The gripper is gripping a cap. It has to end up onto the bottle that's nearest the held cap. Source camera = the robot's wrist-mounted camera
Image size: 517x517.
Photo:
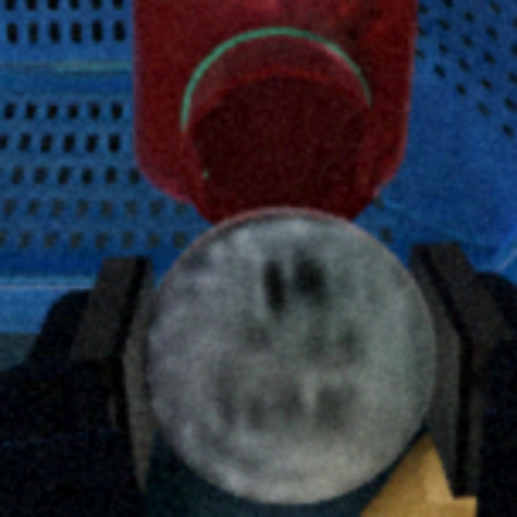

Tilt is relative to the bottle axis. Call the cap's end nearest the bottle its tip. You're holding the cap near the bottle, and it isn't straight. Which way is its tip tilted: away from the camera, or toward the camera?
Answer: away

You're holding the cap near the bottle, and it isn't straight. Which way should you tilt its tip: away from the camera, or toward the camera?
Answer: toward

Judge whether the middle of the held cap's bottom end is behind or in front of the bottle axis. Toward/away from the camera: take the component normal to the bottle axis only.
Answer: behind

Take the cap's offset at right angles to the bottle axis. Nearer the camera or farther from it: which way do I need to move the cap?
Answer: Nearer the camera.
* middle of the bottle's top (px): (282, 162)
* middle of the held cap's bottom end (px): (285, 344)
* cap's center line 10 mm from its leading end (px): (287, 355)
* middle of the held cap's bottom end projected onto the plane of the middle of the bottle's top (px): (274, 234)
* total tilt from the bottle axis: 26 degrees
